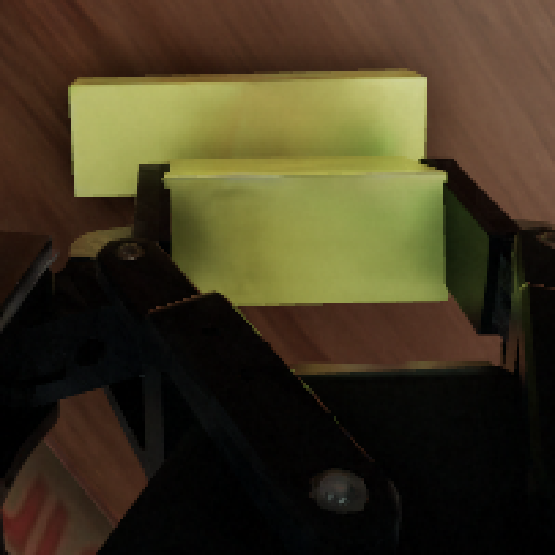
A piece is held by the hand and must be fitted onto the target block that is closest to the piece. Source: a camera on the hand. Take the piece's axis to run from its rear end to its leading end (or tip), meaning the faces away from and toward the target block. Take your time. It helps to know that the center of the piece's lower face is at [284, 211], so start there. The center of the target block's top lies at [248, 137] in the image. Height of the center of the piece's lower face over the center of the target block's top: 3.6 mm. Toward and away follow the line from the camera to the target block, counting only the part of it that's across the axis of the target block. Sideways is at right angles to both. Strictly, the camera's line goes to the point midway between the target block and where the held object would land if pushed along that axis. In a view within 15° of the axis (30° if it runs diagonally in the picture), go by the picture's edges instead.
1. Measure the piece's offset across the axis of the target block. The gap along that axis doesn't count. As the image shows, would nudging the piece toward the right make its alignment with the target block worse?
Yes
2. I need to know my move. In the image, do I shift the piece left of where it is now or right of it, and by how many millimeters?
Left of it, 1 mm
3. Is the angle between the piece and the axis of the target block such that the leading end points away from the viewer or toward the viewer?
away
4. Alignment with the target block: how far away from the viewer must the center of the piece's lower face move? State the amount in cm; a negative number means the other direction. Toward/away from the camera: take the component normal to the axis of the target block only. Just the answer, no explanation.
-2.0
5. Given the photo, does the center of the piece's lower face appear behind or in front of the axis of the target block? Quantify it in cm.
2.0 cm behind
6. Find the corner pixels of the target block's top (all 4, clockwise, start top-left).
[68, 84], [427, 75], [424, 189], [73, 198]
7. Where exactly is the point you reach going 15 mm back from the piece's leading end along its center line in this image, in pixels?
[295, 226]
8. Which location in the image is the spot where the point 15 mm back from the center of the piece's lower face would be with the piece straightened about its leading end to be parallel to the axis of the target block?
[294, 234]
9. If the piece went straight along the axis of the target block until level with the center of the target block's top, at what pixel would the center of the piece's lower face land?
[282, 206]
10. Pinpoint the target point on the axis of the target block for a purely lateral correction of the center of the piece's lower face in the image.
[250, 141]
